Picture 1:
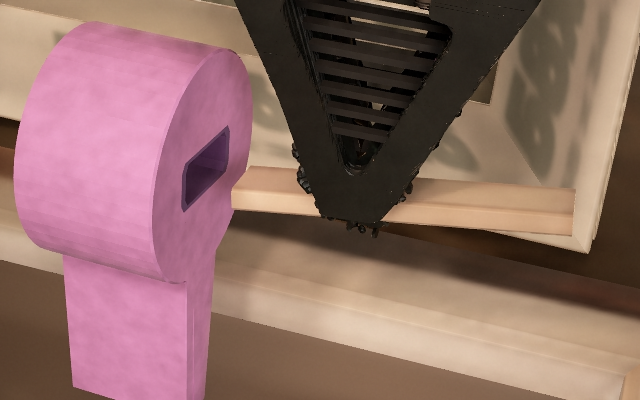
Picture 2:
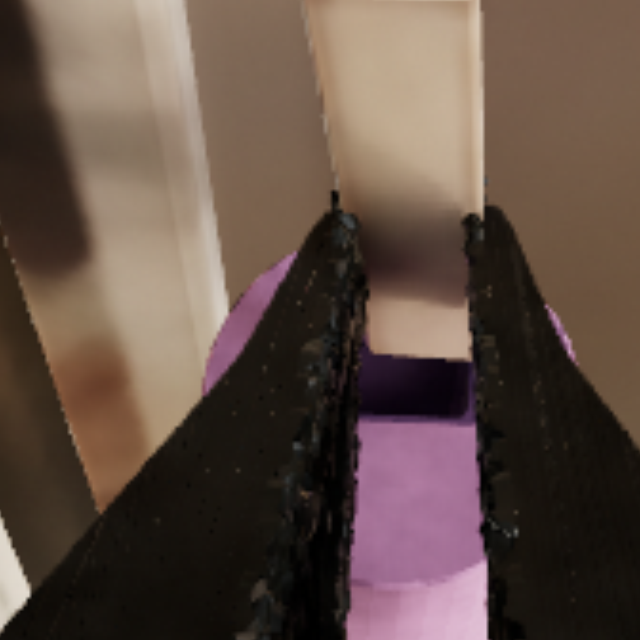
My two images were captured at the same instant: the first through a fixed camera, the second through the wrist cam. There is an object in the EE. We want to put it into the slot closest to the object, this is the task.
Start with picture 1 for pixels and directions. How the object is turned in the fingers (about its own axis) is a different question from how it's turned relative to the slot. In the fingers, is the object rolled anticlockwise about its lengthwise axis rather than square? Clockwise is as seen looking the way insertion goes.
no

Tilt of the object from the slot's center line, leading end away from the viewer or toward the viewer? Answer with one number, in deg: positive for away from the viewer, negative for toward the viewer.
-3

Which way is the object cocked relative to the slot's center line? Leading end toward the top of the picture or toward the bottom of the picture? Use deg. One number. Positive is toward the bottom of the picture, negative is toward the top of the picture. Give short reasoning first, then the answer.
Leading end at (242, 186)
50 mm back along its center line: (442, 202)
If it were straight, that would be at (436, 234)
The difference has a component of 33.0 px toward the top of the picture
At about 4.2 px/mm, that's 33.0 / 4.2 = 7.9 mm
Its tail end leans asin(7.9 / 50) = 9° that way, so its leading end points toward the bottom of the picture
Answer: 9

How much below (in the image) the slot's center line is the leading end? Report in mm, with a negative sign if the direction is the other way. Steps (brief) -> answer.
Leading end at (242, 186), slot at (206, 167)
Gap along the axis ≈ 11.7 mm
Pushed straight in, it lands at (199, 176)
Its miss has a component of 10.1 px toward the bottom of the picture
Scale that way ≈ 3.97 px/mm
Offset = 10.1 / 3.97 = 2.5 mm
Answer: 2.5

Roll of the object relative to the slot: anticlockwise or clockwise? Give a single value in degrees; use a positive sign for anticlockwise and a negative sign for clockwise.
-5

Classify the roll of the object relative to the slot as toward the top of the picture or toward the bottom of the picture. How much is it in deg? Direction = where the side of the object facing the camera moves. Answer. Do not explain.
up, 5°

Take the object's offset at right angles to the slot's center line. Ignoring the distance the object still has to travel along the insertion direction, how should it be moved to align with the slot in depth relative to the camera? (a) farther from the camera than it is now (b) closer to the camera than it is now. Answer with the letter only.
a

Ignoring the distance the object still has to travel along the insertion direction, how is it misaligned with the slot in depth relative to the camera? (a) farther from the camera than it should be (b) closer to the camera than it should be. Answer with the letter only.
b

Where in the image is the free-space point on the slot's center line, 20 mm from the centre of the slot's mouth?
(279, 185)

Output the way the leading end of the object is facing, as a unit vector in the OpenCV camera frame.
[-0.97, -0.08, 0.21]

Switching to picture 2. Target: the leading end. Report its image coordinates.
(427, 339)

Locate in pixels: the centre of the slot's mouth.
(395, 381)

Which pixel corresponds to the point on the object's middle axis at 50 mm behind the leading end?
(407, 152)

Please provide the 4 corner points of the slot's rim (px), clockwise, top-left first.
(323, 345), (468, 352), (470, 419), (317, 412)

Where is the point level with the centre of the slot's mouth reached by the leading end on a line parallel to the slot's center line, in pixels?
(421, 379)
